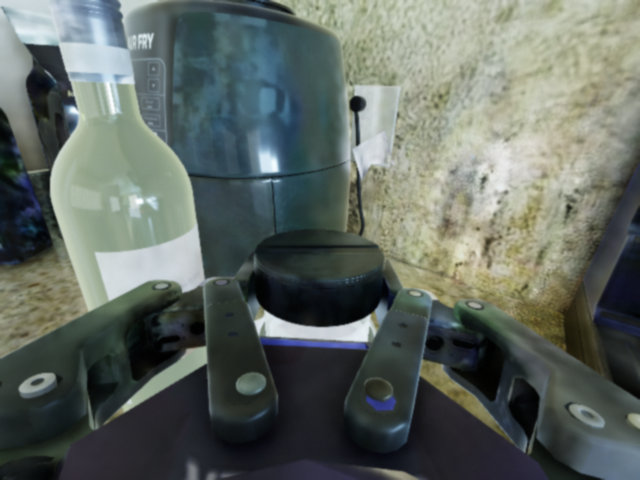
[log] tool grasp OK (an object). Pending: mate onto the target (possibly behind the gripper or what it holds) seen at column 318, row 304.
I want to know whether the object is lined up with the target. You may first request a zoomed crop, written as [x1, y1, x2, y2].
[210, 210, 400, 400]
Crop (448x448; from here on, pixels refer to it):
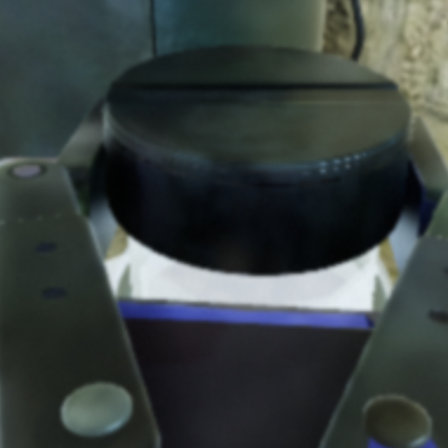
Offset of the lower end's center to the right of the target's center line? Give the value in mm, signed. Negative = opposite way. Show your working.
Lower end at (255, 187), target at (255, 223)
Gap along the axis ≈ 8.2 mm
Pushed straight on, it lands at (253, 222)
Its miss has a component of 2.4 px left
Scale that way ≈ 5.15 px/mm
Offset = 2.4 / 5.15 = 0.5 mm
So: -0.5
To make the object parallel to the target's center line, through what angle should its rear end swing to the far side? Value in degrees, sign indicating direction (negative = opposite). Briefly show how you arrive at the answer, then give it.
Lower end at (255, 187)
10 mm back along its center line: (257, 139)
If it were straight, that would be at (257, 141)
The difference has a component of 2.3 px to the far side
At about 2.8 px/mm, that's 2.3 / 2.8 = 0.8 mm
Its rear end leans asin(0.8 / 10) = 5° that way, so its lower end points to the near side
So: -5
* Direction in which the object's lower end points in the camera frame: [-0.04, 0.93, 0.35]
